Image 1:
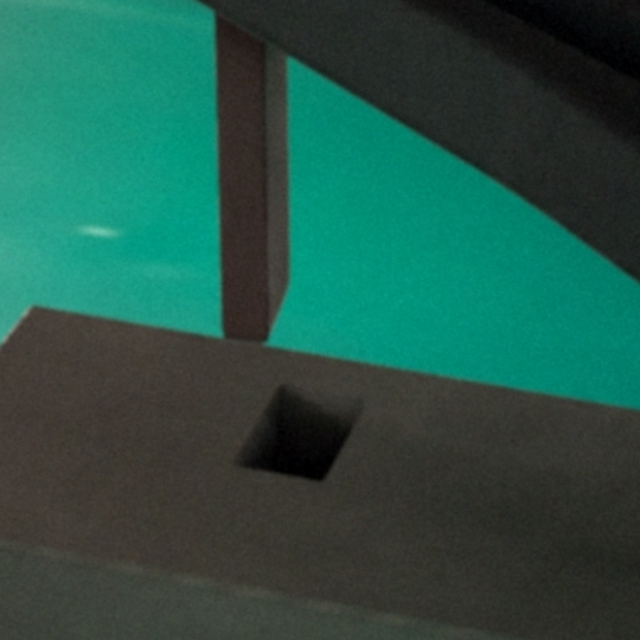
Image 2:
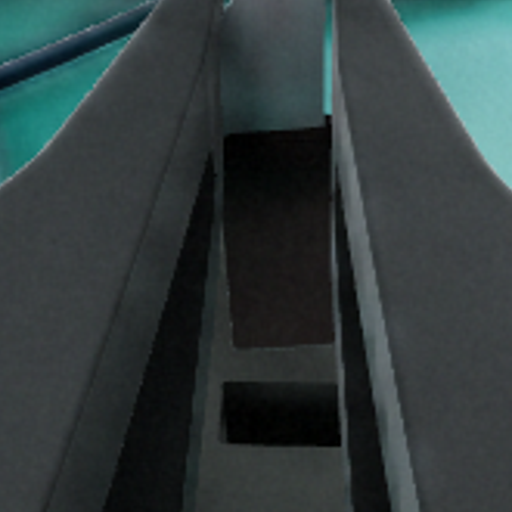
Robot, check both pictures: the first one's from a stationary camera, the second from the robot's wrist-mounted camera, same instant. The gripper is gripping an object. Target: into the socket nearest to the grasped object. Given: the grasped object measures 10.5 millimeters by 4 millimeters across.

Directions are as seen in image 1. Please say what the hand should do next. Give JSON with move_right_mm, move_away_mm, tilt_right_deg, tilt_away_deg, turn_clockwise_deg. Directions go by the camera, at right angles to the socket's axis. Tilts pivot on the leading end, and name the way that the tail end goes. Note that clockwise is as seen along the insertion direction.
{"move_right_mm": 4.1, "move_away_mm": -0.6, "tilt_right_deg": 3, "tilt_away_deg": 0, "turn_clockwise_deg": 6}

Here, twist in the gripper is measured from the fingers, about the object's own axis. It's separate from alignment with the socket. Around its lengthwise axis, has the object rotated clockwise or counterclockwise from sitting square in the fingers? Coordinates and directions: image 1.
Counterclockwise

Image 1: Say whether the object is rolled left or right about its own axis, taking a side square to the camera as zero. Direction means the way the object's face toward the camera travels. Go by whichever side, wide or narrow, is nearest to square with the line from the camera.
Left
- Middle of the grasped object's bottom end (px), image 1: (256, 320)
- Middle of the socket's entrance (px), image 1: (301, 431)
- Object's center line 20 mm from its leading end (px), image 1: (252, 100)
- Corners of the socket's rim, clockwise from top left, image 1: (280, 383), (369, 398), (323, 482), (230, 465)
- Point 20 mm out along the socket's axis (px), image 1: (309, 218)
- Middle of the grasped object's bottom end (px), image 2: (285, 336)
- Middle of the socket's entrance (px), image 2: (291, 414)
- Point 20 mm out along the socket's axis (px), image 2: (289, 321)
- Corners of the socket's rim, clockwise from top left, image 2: (221, 380), (362, 382), (363, 446), (217, 444)
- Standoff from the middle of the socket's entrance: 10.0 mm
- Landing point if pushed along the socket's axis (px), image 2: (287, 381)
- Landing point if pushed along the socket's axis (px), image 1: (253, 425)

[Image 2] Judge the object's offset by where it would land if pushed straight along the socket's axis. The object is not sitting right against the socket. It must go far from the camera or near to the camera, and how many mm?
Near to the camera, by 4.1 mm.

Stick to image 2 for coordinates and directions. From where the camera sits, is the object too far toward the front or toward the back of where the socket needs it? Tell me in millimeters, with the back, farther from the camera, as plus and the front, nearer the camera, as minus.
+4.1 mm

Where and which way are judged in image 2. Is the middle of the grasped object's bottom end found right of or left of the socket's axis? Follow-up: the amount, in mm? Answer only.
Left, 0.3 mm
